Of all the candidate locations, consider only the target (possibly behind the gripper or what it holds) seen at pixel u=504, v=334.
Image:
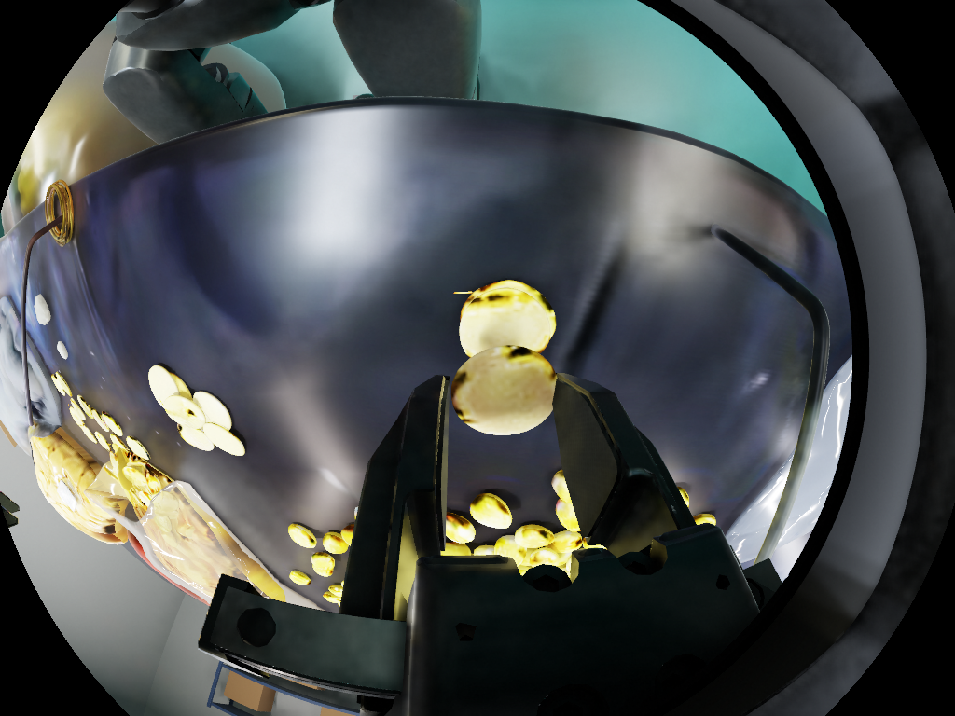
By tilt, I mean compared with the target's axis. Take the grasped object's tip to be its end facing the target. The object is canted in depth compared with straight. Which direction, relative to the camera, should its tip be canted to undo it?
Toward the camera
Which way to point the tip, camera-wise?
Toward the camera.
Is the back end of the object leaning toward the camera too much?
Yes
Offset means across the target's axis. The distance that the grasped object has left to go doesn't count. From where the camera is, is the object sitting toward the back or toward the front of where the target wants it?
back
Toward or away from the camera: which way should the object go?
Toward the camera
